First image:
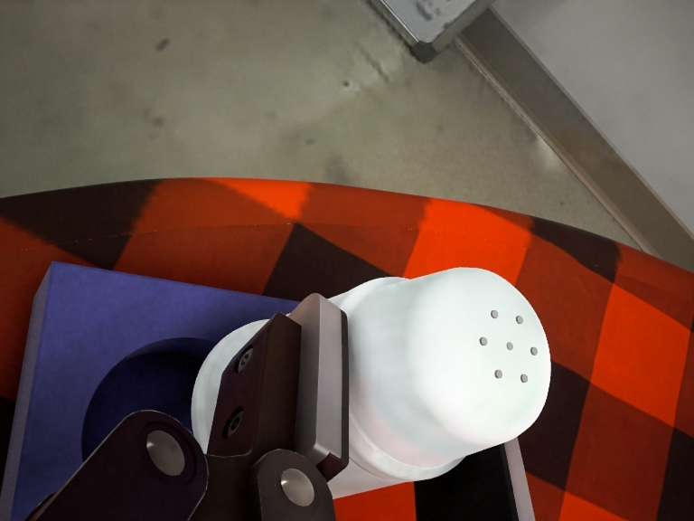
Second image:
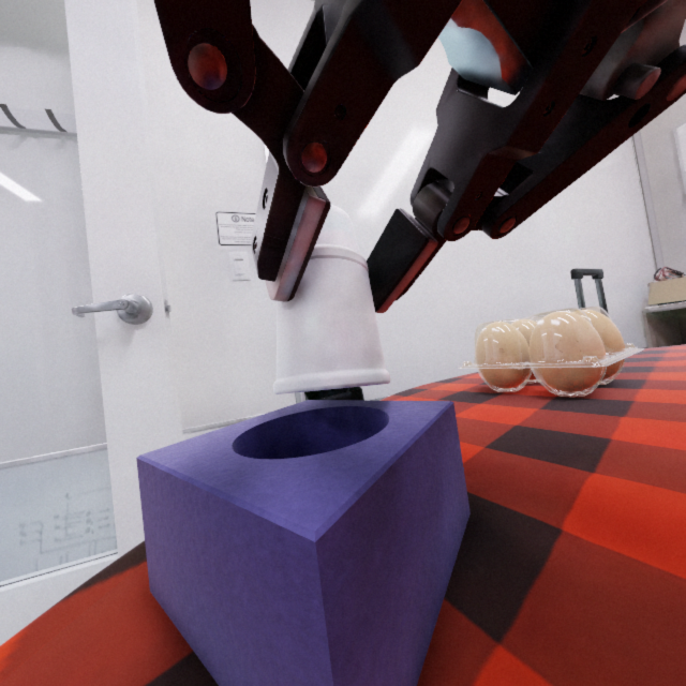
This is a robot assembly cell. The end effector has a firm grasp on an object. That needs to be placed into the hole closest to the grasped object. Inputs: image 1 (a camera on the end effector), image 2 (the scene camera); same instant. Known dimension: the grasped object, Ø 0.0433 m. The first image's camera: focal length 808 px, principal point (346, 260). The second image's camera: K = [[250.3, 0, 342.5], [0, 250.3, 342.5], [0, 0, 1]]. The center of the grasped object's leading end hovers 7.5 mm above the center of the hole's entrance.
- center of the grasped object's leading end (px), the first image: (278, 414)
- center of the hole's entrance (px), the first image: (187, 437)
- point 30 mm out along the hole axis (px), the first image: (231, 425)
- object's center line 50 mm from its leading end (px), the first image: (417, 374)
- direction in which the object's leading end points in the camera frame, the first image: [-0.56, 0.29, 0.77]
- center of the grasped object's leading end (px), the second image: (333, 389)
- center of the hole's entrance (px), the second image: (313, 425)
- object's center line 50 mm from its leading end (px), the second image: (322, 265)
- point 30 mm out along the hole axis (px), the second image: (301, 327)
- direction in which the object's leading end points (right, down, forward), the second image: [0.09, 0.98, -0.18]
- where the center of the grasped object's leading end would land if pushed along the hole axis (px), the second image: (335, 408)
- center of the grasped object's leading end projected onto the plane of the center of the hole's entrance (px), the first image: (266, 418)
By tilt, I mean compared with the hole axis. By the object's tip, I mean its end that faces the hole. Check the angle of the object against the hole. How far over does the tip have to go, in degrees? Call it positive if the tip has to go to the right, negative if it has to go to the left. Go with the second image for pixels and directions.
+2.9°
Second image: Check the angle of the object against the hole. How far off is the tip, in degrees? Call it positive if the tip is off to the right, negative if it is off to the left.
-2.9°
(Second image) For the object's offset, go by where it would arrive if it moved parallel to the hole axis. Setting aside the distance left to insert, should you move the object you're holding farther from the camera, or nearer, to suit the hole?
Nearer
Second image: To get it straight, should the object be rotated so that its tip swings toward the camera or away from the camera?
Away from the camera
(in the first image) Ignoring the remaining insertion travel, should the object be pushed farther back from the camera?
No.
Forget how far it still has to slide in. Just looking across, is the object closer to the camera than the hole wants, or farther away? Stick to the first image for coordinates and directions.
farther away
